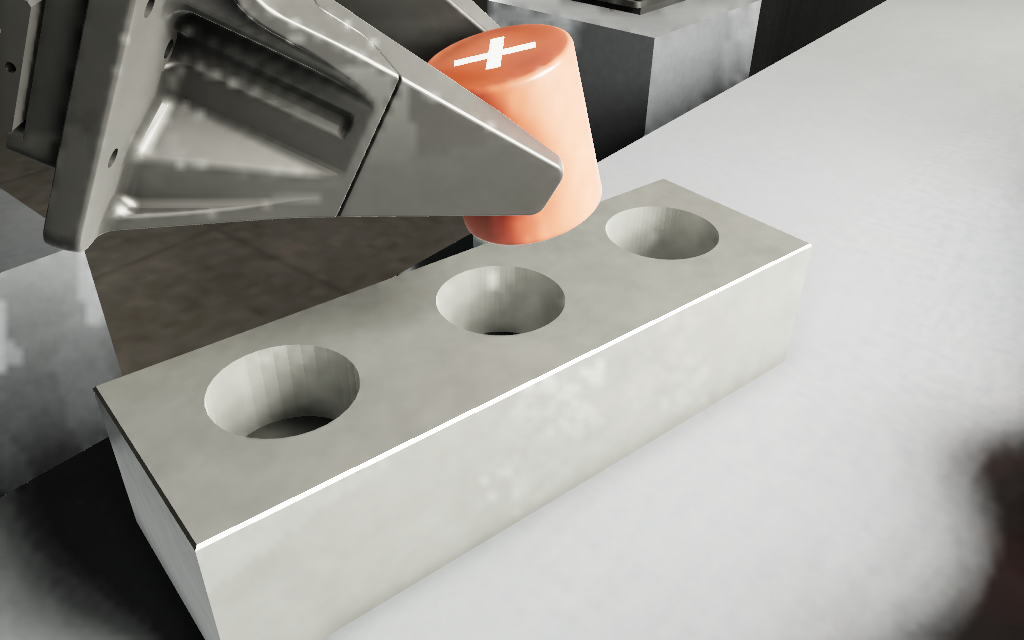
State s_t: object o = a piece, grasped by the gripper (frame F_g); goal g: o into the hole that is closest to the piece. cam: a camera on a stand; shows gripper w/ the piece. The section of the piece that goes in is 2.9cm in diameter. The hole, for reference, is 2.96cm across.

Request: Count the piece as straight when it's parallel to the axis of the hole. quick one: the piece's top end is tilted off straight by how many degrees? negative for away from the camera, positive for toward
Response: +5°
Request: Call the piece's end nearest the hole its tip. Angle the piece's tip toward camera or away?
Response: toward
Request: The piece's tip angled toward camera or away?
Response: away
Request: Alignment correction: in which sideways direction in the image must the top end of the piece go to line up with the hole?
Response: Right
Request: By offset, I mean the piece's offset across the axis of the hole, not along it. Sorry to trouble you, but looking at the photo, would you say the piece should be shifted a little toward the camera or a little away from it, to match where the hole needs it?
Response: away
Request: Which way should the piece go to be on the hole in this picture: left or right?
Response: left
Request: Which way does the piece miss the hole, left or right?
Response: right
